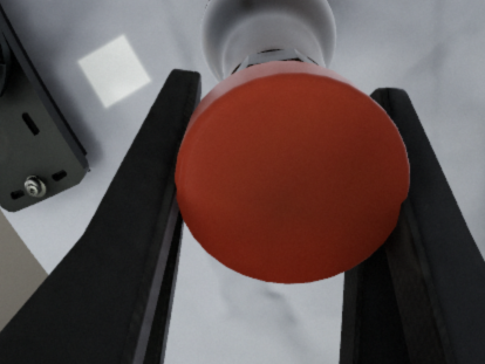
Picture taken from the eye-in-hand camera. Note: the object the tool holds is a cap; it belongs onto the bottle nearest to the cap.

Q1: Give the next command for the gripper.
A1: Tilt the cap's tail end 3 deg left and 3 deg to the far side, pivoting on its leading end. Move the cap 3 mm to the far side. Then slide it straight on.

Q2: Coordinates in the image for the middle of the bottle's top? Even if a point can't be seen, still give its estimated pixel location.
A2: (281,117)

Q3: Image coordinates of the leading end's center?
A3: (285,155)

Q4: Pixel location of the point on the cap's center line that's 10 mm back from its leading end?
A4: (293,179)

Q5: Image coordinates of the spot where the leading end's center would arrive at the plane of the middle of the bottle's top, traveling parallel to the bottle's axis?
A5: (277,105)

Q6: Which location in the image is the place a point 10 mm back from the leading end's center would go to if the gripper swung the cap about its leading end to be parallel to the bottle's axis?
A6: (290,183)
